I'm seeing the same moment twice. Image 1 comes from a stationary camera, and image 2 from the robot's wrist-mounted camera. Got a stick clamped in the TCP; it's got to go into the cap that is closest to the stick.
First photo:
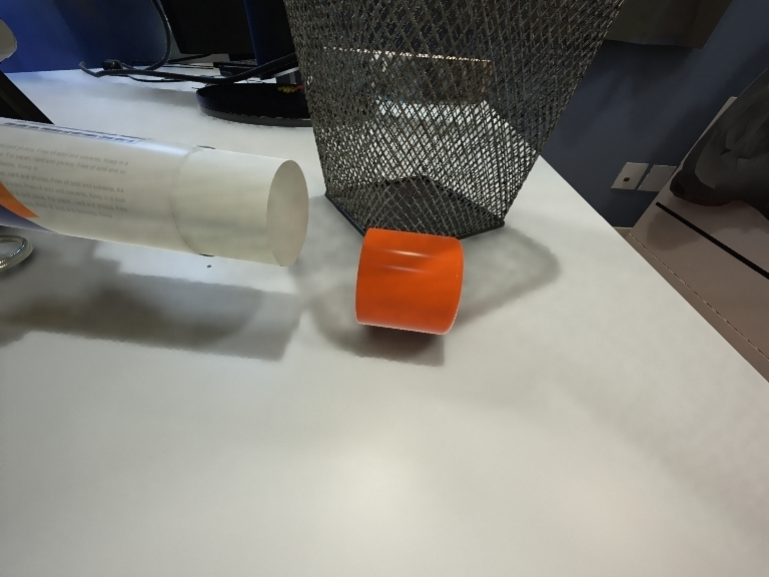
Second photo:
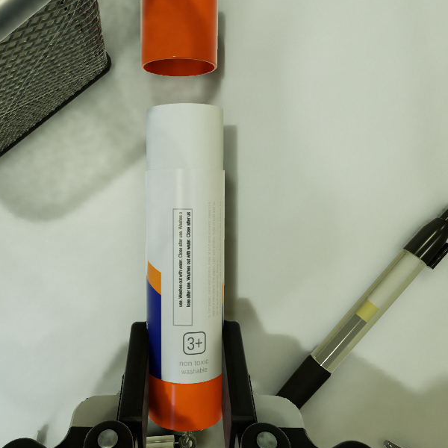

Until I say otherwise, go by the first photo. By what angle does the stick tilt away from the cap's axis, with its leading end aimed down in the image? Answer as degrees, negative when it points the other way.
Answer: 2

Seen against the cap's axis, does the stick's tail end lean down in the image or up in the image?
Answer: up

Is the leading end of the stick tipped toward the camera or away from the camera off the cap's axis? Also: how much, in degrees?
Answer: 2 degrees away

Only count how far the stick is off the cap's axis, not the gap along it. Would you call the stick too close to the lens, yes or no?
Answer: Yes

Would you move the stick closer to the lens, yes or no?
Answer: No
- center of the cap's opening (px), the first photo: (364, 276)
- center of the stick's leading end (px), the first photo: (291, 216)
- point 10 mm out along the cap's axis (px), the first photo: (331, 271)
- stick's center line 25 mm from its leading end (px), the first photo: (191, 201)
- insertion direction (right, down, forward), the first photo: [0.99, 0.13, -0.06]
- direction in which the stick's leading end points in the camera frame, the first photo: [0.99, 0.15, -0.03]
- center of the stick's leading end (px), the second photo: (184, 111)
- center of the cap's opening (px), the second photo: (178, 68)
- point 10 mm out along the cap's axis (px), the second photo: (178, 96)
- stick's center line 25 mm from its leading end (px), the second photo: (184, 188)
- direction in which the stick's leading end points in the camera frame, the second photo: [0.00, -1.00, -0.05]
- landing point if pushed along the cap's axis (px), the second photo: (185, 54)
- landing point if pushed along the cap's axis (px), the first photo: (363, 224)

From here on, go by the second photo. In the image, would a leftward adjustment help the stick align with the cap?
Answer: Yes

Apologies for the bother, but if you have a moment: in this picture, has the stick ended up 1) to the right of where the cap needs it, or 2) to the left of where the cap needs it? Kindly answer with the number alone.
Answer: 1
